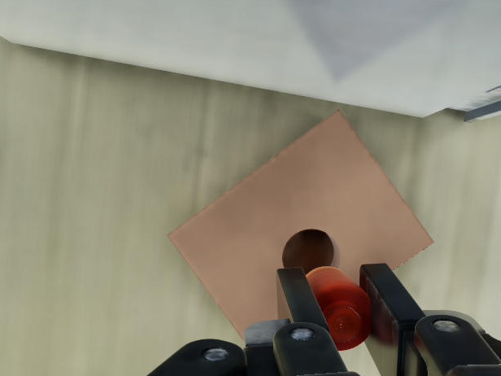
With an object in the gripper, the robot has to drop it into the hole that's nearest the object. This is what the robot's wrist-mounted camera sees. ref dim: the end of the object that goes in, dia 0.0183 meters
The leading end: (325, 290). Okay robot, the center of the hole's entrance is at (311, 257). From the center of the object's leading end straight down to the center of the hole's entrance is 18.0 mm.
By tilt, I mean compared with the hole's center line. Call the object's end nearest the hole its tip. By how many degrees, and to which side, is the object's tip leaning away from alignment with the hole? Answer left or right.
4 degrees, left

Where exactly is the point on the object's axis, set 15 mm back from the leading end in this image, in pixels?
(334, 307)

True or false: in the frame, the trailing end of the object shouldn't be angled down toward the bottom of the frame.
True

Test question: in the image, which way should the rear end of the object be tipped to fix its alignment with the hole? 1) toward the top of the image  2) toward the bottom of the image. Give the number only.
1

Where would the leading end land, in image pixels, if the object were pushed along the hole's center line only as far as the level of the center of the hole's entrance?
(319, 281)

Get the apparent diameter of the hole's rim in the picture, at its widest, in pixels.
58

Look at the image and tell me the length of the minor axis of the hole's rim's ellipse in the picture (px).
57

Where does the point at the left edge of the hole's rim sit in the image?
(282, 257)

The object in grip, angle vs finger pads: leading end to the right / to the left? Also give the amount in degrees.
1 degree right

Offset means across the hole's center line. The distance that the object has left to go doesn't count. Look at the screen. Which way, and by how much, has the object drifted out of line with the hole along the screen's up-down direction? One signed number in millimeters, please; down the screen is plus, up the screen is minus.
+7.9 mm

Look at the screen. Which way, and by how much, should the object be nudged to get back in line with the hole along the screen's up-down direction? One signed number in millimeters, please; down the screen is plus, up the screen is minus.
-7.9 mm

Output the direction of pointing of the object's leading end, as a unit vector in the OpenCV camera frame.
[0.02, -0.24, 0.97]
